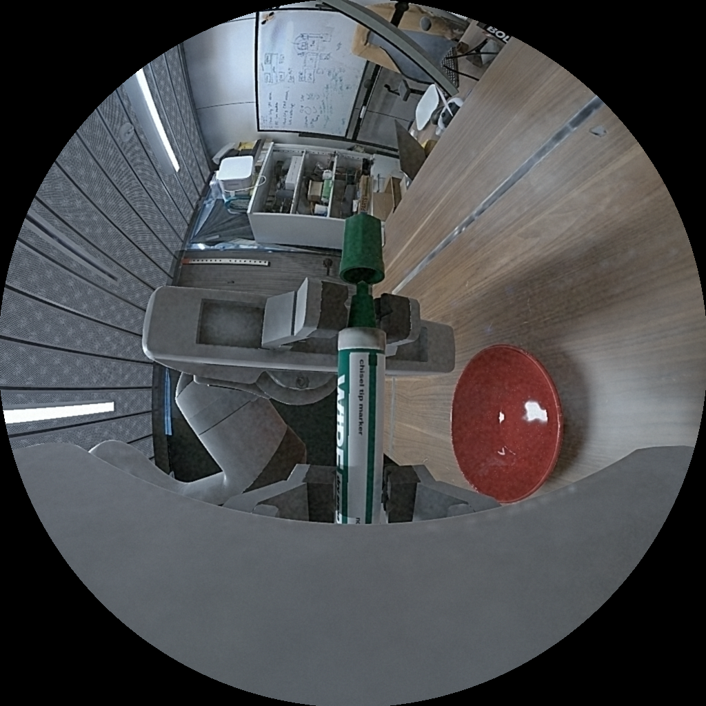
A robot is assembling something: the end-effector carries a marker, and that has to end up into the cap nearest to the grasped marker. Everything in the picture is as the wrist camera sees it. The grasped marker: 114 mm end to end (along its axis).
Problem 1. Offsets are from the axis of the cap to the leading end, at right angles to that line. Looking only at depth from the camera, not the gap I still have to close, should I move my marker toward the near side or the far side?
Toward the far side.
